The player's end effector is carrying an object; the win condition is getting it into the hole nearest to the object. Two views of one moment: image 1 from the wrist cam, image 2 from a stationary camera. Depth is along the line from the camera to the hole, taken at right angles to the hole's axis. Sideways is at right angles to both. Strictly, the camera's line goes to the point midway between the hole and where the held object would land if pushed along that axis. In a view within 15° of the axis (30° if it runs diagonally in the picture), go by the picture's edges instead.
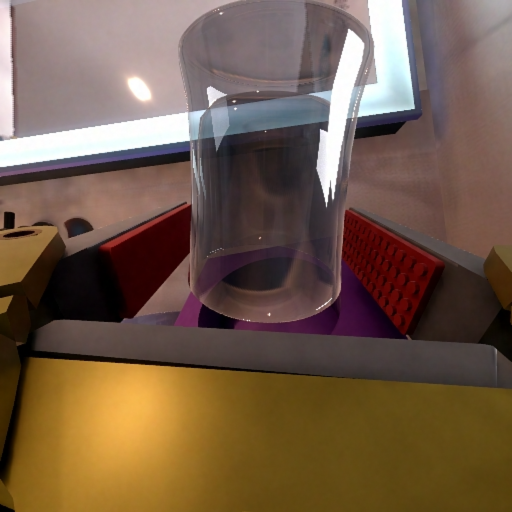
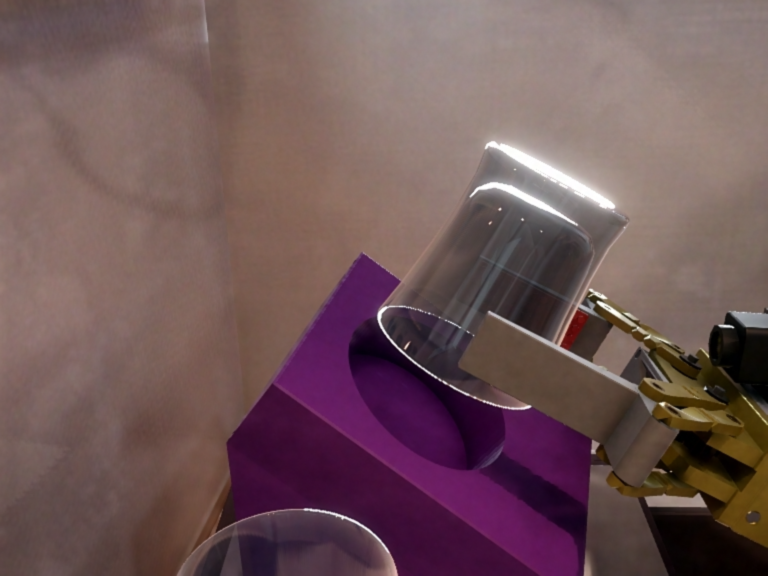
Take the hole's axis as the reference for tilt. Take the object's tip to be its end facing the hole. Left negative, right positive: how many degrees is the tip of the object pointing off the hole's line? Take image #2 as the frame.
13°
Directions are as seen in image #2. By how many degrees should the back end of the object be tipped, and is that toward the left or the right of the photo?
13°, toward the right.
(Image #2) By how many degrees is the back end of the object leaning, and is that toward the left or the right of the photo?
13°, toward the left.
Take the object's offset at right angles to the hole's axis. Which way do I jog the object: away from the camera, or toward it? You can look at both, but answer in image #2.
toward
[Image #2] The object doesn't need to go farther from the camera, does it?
No, it doesn't.
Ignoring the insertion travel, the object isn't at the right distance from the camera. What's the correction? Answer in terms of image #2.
Bring it closer to the camera.
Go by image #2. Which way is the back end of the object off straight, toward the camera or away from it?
Away from the camera, by 13°.
